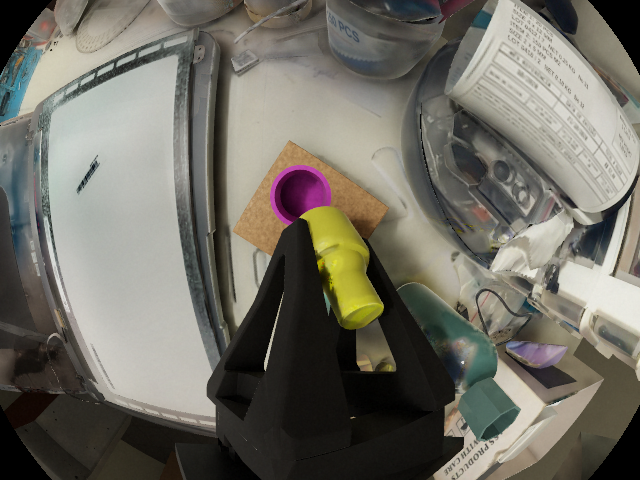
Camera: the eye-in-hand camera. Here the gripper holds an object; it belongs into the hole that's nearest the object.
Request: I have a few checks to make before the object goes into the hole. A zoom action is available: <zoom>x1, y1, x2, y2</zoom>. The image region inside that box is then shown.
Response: <zoom>210, 130, 440, 360</zoom>
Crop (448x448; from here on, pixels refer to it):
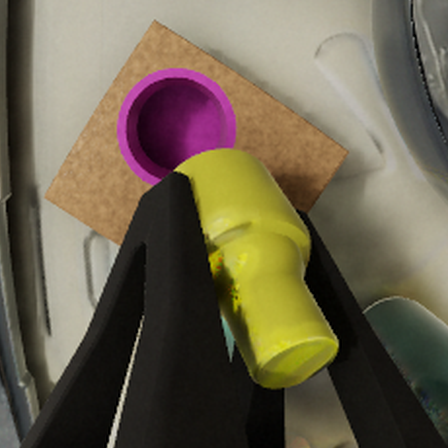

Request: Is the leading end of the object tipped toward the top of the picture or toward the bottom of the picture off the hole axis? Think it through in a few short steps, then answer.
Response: Leading end at (213, 199)
30 mm back along its center line: (258, 289)
If it were straight, that would be at (221, 227)
The difference has a component of 68.3 px toward the bottom of the picture
At about 5.25 px/mm, that's 68.3 / 5.25 = 13.0 mm
Its back end leans asin(13.0 / 30) = 26° that way, so its leading end points toward the top of the picture
Final answer: up

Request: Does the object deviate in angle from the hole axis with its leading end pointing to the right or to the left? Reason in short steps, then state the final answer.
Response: Leading end at (213, 199)
30 mm back along its center line: (258, 289)
If it were straight, that would be at (221, 227)
The difference has a component of 39.9 px to the right
At about 5.45 px/mm, that's 39.9 / 5.45 = 7.3 mm
Its back end leans asin(7.3 / 30) = 14° that way, so its leading end points to the left
Final answer: left

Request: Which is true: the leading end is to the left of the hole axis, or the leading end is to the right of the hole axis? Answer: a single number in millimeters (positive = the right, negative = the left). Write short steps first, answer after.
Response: Leading end at (213, 199), hole at (175, 129)
Gap along the axis ≈ 25.8 mm
Pushed straight in, it lands at (209, 185)
Its miss has a component of 33.5 px to the right
Scale that way ≈ 3.5 px/mm
Offset = 33.5 / 3.5 = 9.6 mm
Final answer: +9.6

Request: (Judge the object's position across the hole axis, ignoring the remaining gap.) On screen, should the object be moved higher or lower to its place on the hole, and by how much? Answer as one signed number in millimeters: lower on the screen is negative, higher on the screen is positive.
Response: +16.2 mm

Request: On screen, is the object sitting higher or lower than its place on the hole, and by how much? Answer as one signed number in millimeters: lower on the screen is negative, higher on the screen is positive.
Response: -16.2 mm
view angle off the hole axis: 2°
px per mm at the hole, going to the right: 3.5
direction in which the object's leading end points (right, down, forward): [-0.29, -0.59, 0.76]
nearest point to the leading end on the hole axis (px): (172, 131)
